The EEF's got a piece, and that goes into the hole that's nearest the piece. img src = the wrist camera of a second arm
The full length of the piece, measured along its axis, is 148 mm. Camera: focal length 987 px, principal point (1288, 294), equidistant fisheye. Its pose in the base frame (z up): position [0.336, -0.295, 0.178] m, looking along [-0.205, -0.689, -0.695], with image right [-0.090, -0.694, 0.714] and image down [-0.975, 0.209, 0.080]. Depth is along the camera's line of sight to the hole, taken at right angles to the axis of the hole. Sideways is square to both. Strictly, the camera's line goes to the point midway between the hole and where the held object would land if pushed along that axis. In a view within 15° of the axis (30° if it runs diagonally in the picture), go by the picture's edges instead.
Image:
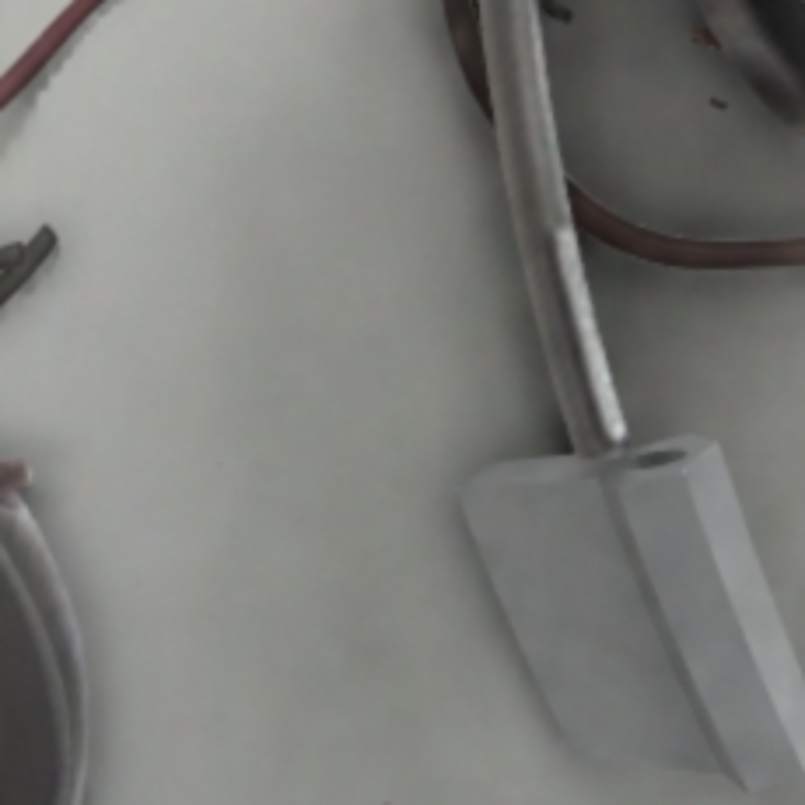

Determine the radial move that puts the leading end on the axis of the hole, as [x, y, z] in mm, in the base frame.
[0.5, -7.0, 4.0]
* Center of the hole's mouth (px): (654, 459)
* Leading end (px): (606, 463)
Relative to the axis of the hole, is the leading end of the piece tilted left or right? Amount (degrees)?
1° left
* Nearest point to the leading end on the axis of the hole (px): (653, 454)
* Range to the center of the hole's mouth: 15.1 cm
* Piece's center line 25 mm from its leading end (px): (559, 296)
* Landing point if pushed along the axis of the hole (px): (608, 468)
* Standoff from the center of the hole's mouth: 0.001 m
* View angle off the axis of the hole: 75°
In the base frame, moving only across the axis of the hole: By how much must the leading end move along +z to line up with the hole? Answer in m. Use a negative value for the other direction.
0.004
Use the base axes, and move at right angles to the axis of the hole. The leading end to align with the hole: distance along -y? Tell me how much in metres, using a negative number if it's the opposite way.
0.007
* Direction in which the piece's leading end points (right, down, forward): [0.12, 0.96, 0.25]
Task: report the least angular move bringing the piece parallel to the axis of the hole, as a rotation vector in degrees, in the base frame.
[0, 1, 1]
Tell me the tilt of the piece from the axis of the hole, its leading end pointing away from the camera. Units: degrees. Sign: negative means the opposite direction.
1
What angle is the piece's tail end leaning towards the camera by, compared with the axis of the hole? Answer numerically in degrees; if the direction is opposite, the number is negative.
1
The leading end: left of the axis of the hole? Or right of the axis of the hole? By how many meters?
0.007 m left
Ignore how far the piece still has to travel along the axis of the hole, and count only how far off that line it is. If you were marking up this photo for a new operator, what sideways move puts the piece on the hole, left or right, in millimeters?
Right, 7 mm
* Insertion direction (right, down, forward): [0.13, 0.96, 0.25]
